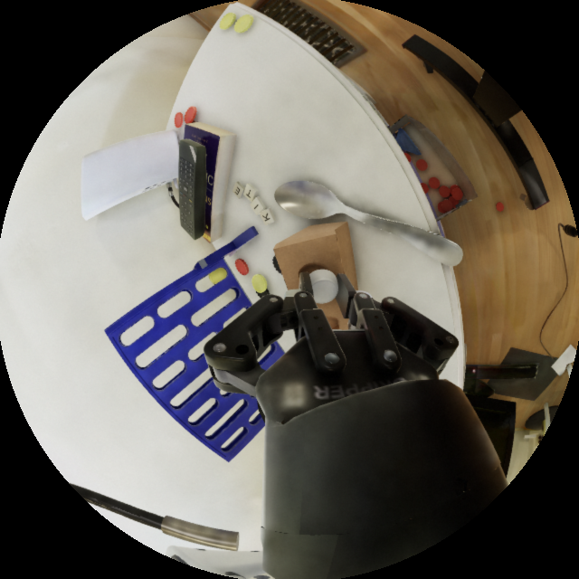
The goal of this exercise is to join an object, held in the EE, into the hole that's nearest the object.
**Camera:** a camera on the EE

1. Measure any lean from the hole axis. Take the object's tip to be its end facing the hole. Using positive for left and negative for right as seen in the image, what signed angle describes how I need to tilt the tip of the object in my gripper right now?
-6°
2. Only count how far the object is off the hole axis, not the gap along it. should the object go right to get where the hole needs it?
no
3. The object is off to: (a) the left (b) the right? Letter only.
b
